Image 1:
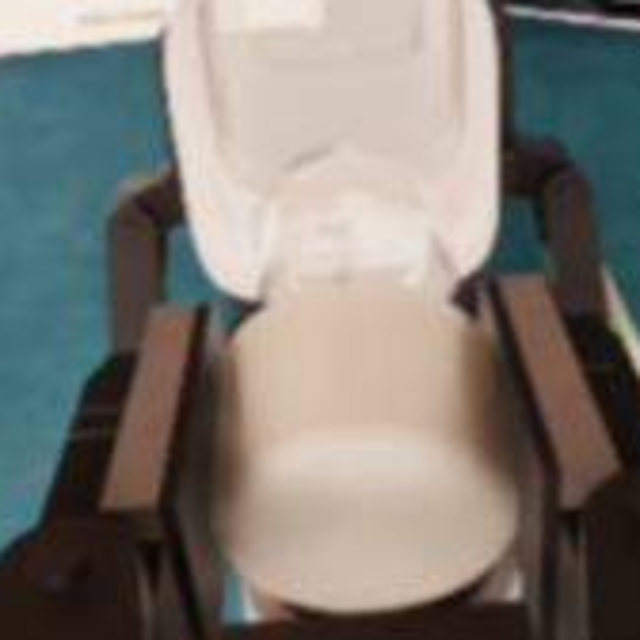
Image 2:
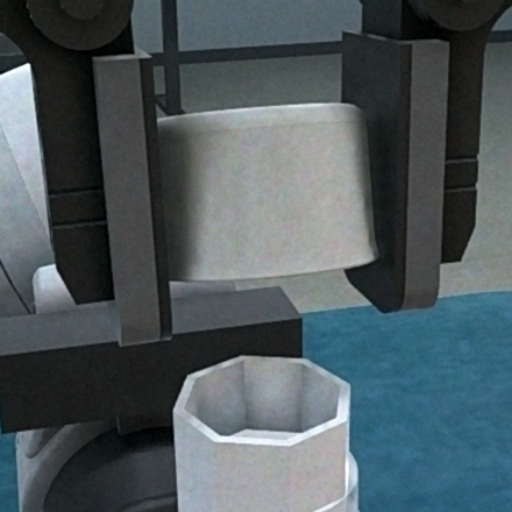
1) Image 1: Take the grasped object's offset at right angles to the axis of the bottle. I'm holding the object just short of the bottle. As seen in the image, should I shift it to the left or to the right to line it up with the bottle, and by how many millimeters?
To the right, 1.0 mm

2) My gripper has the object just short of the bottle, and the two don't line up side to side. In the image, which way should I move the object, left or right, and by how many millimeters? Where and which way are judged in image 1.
Right, 1.0 mm

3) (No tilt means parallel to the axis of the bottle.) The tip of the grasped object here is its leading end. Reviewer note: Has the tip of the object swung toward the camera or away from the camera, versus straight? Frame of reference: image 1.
The tip has swung 17° toward the camera.

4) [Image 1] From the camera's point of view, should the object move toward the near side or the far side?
Toward the near side.

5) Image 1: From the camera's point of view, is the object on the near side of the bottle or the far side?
The far side.
